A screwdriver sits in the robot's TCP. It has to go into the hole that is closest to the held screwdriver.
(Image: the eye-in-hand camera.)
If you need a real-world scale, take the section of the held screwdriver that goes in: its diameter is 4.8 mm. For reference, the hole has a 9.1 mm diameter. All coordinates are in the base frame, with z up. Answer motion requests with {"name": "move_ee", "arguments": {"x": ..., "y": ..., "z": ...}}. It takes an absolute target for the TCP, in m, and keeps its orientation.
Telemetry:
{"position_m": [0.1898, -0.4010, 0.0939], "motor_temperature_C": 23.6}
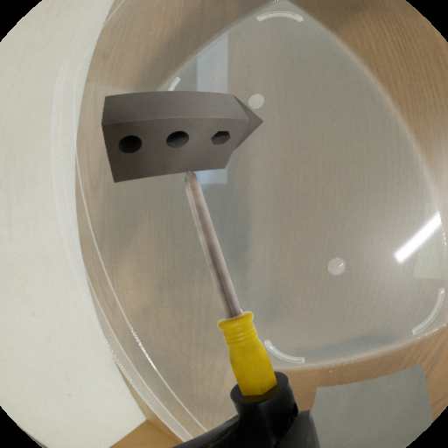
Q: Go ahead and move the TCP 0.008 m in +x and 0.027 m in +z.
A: {"name": "move_ee", "arguments": {"x": 0.1978, "y": -0.4010, "z": 0.1209}}

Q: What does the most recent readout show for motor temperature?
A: 23.6 C
